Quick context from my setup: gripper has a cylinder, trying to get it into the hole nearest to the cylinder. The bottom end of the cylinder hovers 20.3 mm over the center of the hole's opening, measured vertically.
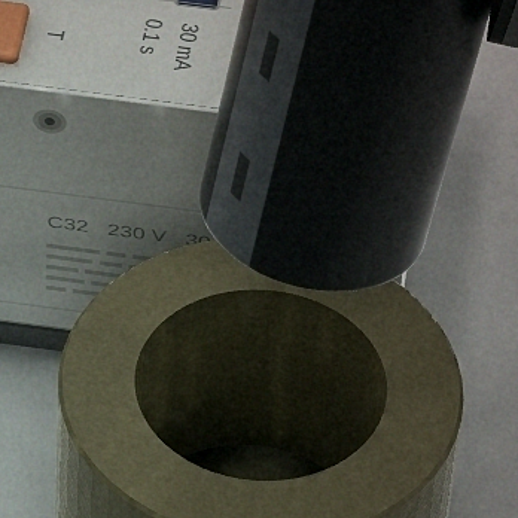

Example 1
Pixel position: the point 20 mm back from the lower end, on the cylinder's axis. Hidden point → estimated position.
(342, 100)
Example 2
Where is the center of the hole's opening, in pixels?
(260, 383)
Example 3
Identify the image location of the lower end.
(310, 221)
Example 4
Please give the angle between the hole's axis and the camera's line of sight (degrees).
41
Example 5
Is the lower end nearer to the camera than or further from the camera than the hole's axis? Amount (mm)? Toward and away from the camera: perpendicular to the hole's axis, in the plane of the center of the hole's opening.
11 mm further
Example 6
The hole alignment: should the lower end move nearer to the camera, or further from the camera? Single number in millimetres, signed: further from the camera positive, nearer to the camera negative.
-11
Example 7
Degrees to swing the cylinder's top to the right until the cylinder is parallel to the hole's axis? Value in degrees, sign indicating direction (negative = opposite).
-7
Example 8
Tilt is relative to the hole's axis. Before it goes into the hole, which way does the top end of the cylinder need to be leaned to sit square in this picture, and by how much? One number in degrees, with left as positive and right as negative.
7°
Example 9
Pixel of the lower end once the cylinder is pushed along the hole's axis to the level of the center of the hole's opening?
(301, 324)
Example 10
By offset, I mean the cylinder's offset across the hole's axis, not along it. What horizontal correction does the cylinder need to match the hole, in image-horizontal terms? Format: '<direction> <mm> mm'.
left 5 mm
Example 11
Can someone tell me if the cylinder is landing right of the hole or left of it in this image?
It's landing right of it.
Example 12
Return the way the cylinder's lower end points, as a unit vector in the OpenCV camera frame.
[-0.15, 0.75, 0.65]
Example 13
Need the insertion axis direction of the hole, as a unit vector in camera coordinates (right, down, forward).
[0.00, 0.66, 0.75]
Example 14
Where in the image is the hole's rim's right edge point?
(387, 394)
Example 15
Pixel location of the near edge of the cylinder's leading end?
(307, 294)
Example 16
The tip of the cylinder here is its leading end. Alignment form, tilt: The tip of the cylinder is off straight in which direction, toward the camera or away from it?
The tip is off straight by 9° toward the camera.
